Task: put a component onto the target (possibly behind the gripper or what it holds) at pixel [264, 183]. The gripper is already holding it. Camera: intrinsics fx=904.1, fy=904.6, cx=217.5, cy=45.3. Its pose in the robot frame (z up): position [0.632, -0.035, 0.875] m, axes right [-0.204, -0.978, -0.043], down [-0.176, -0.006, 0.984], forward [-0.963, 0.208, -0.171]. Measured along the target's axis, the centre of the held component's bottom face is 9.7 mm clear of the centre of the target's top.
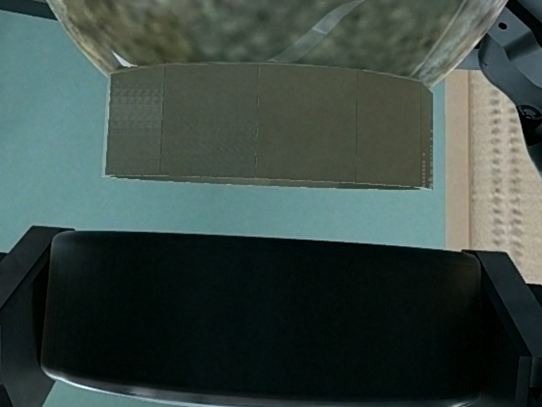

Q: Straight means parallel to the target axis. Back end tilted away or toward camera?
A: toward

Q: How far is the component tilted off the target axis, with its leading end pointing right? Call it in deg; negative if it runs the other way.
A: 0

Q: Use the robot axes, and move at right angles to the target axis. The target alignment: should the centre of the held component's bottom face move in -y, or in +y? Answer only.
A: +y
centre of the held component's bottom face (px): [263, 243]
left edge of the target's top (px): [100, 176]
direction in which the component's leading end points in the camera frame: [0.05, -0.97, 0.24]

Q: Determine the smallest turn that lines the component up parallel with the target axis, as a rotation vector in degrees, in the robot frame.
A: [0, -4, 0]
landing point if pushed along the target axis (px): [265, 181]
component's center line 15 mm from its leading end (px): [259, 343]
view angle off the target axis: 89 degrees
